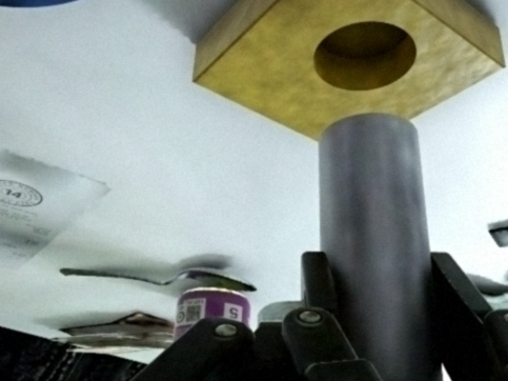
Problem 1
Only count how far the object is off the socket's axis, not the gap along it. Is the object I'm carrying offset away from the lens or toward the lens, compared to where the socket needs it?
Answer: It's offset away from the lens.
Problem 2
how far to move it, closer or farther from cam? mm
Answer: closer, 6.2 mm
